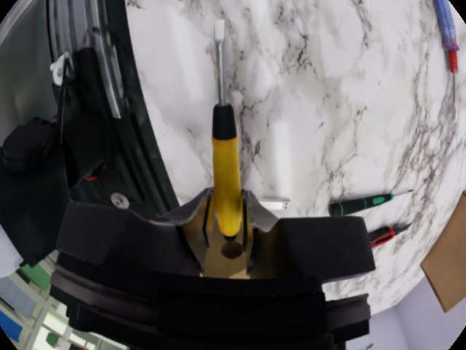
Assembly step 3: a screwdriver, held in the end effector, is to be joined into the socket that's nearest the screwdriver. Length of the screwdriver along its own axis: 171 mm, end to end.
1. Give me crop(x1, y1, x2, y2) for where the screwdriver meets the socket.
crop(170, 180, 280, 290)
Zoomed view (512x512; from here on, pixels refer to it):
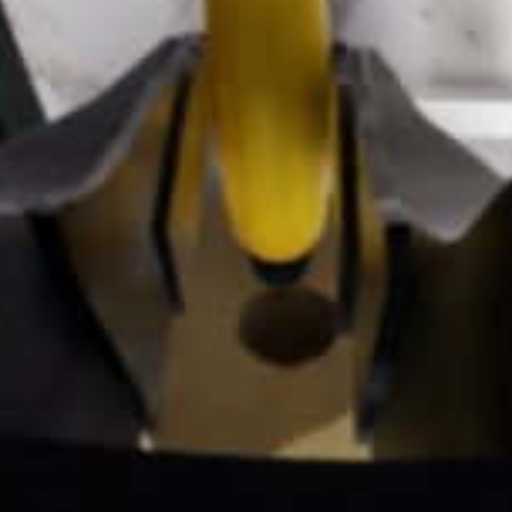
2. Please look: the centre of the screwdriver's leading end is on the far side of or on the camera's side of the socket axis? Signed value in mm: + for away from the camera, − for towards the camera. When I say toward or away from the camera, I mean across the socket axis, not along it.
0
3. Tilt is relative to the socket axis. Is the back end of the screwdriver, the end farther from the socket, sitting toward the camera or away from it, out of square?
Toward the camera
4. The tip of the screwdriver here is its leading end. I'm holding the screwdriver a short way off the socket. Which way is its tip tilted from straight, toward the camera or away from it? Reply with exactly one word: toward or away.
away
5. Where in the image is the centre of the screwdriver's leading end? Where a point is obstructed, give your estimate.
x=281, y=272
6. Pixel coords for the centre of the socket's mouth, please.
x=288, y=323
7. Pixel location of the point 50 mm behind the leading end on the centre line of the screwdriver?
x=270, y=93
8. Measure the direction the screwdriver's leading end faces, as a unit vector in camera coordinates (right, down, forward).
[0.03, 0.82, 0.57]
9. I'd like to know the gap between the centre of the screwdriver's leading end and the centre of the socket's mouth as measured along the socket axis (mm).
17 mm
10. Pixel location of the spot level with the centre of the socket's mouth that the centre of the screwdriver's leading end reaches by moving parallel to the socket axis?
x=287, y=323
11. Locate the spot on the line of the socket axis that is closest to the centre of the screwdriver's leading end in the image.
x=282, y=273
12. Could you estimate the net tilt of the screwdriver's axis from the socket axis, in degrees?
6 deg
